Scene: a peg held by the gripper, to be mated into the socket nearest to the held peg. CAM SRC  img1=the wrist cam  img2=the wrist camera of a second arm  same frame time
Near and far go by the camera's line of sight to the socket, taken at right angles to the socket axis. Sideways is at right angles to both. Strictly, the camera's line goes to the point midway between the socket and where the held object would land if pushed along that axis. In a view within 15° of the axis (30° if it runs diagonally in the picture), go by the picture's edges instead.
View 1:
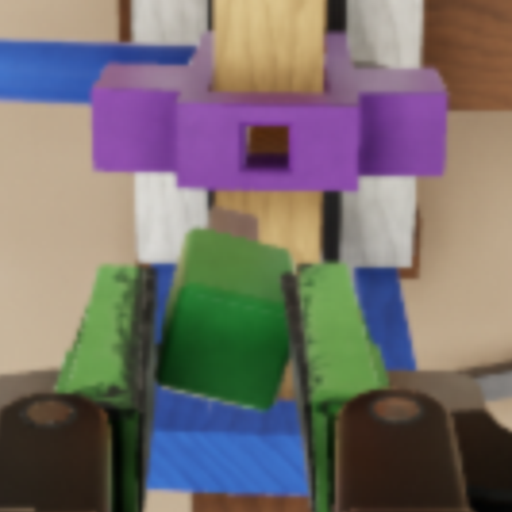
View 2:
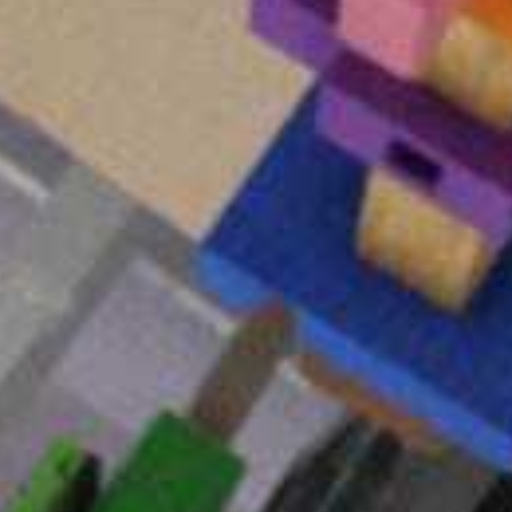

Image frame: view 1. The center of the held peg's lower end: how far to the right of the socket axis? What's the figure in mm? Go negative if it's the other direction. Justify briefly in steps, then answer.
Leading end at (229, 223), socket at (267, 148)
Gap along the axis ≈ 32.4 mm
Pushed straight in, it lands at (239, 162)
Its miss has a component of 26.0 px to the left
Scale that way ≈ 5.15 px/mm
Offset = 26.0 / 5.15 = 5.0 mm
=> -5.0
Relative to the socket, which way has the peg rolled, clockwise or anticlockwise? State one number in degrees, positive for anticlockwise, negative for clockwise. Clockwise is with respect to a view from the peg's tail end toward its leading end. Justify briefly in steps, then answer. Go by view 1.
Across its leading end, its midline runs from (212, 219) to (246, 227)
Matched to the socket, that would run from (211, 223) to (246, 223)
So it's rolled about 15° clockwise
=> -15
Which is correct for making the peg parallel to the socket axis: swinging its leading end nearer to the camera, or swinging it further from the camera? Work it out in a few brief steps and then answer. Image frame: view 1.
If it were straight, the peg would be seen about 22° from end-on
It's seen about 19° from end-on
Its tail end leans 22 - 19 = 3° nearer to the camera, so its leading end points further from the camera
=> nearer
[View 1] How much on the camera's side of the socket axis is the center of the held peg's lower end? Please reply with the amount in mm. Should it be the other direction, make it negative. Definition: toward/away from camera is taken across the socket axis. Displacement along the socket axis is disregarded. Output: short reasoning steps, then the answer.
View 1: leading end at (229, 223), socket at (267, 148)
View 2: leading end at (280, 307), socket at (414, 165)
Let g be the gap along the axis, d the offset away from view 1's camera, and s the offset to the right in view 1
s ≈ -5.1 mm
In view 1 it looks 13.4 mm out along the axis: 0.31 g + 0.95 d + 0.03 s = 13.4
In view 2 it looks 30.9 mm out along the axis: 0.9 g + 0.43 d - 0.02 s = 30.9
Solving: g = 32.5 mm, d = 3.7 mm
=> -3.7
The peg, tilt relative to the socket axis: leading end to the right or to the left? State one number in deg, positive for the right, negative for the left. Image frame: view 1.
-3
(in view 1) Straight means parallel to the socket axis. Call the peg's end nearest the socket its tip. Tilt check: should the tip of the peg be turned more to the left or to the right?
right
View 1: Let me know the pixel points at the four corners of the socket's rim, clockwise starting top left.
(243, 125), (291, 125), (290, 170), (243, 170)
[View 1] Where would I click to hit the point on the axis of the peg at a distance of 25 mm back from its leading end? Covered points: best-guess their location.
(228, 276)
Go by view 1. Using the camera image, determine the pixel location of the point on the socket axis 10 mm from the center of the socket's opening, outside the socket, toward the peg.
(265, 164)
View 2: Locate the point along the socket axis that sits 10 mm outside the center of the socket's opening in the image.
(383, 211)
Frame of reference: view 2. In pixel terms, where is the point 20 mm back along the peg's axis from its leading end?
(220, 405)
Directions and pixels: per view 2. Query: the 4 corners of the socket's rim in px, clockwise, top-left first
(392, 136), (442, 168), (436, 193), (386, 162)
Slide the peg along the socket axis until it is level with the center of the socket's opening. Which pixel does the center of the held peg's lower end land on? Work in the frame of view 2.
(383, 155)
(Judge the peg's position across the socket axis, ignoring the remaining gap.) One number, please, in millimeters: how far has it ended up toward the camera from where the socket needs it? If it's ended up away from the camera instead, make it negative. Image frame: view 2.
-3.9 mm
